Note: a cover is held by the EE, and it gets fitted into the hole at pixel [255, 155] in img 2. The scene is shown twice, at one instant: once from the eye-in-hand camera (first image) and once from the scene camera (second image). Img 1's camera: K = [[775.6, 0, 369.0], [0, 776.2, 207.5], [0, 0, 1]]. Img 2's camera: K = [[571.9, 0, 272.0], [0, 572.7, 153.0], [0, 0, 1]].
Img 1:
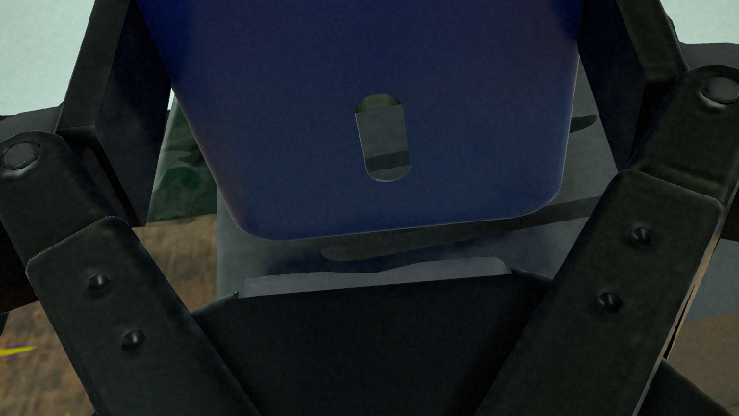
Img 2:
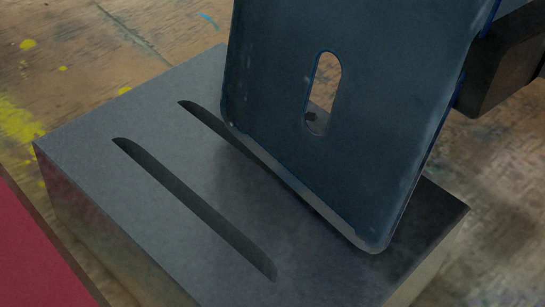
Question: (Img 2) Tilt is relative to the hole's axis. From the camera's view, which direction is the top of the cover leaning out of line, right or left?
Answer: Right
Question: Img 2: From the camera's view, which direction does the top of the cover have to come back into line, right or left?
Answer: Left
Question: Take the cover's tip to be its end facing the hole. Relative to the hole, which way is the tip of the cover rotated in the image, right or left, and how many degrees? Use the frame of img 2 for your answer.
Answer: Left, 5 degrees
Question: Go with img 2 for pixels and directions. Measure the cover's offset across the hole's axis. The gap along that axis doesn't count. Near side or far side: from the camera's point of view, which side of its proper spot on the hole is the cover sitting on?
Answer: Near side
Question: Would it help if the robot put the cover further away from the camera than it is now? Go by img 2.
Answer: Yes
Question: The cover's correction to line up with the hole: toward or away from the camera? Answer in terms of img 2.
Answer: Away
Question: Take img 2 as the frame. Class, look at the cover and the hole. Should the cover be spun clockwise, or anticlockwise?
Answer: anticlockwise
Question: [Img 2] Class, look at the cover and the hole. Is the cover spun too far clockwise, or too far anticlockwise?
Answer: clockwise
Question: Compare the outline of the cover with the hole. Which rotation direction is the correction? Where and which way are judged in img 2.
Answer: Counterclockwise
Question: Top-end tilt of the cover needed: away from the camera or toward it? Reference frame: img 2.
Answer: The top end needs tilting 7° toward the camera.
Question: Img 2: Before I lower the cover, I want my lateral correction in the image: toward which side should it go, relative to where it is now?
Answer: The left.
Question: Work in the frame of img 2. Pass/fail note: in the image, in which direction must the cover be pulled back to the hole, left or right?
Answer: Left
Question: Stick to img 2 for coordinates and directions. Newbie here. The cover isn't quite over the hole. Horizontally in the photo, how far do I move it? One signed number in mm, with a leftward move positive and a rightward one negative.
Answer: +14 mm
